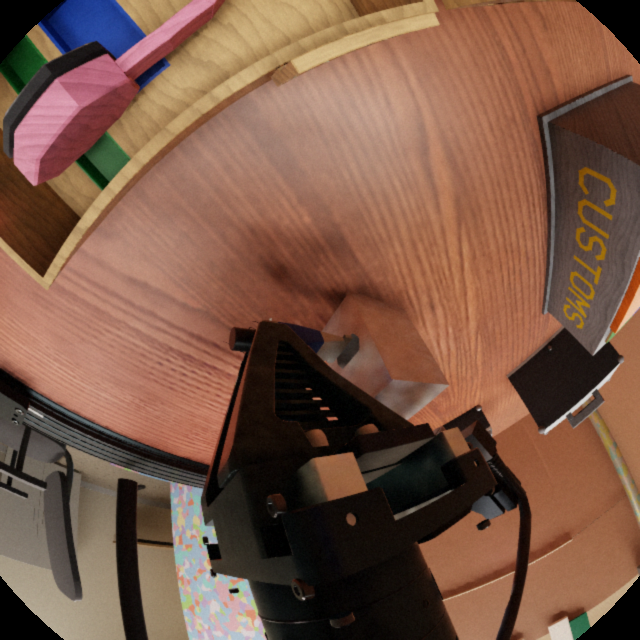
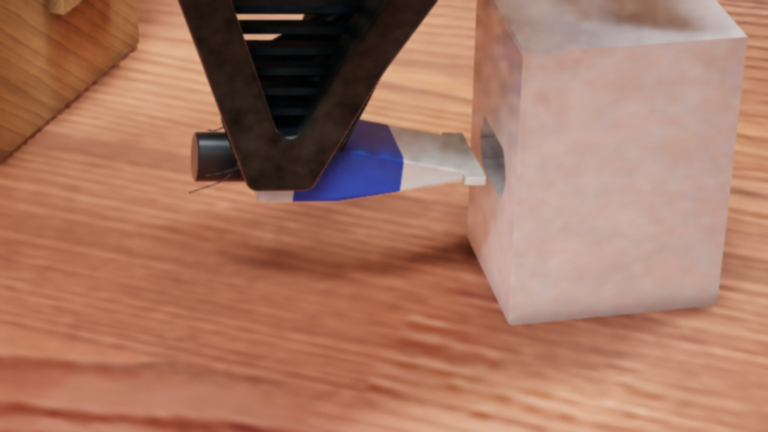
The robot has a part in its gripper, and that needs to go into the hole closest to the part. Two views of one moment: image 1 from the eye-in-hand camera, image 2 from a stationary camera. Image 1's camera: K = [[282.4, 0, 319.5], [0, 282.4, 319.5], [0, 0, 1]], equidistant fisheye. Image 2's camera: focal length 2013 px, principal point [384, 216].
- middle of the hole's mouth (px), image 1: [347, 351]
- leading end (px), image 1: [342, 349]
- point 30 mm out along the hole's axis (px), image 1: [302, 342]
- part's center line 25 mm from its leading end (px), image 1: [304, 346]
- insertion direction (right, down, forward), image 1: [0.85, 0.21, 0.48]
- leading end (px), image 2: [474, 158]
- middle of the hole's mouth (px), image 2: [492, 157]
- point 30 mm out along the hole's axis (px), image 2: [363, 168]
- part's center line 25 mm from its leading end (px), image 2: [367, 157]
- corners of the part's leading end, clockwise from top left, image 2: [462, 132], [487, 176], [485, 186], [461, 141]
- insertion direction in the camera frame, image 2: [0.98, -0.09, 0.18]
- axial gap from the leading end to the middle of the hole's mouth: 4.3 mm
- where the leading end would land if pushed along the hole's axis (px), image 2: [492, 157]
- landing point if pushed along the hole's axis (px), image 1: [348, 350]

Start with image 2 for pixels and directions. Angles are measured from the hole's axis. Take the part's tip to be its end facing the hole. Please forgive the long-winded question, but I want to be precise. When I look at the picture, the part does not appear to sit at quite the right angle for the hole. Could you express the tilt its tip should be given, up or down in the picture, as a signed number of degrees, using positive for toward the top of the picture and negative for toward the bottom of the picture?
+5°

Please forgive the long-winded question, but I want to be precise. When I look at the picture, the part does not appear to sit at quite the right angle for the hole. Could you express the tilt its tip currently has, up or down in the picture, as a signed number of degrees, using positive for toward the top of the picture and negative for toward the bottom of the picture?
-5°

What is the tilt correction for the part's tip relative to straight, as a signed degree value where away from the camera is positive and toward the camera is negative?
-3°

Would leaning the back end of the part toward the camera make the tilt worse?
Yes

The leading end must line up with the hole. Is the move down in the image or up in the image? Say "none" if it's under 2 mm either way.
none

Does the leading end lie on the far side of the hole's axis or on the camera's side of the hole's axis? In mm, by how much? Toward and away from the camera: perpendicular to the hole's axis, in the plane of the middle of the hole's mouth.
0.4 mm to the far side

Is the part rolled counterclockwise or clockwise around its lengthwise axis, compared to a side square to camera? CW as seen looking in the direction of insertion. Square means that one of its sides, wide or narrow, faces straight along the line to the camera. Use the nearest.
clockwise

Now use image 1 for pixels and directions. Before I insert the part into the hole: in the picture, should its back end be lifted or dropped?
Lifted

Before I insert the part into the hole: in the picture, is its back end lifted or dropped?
Dropped
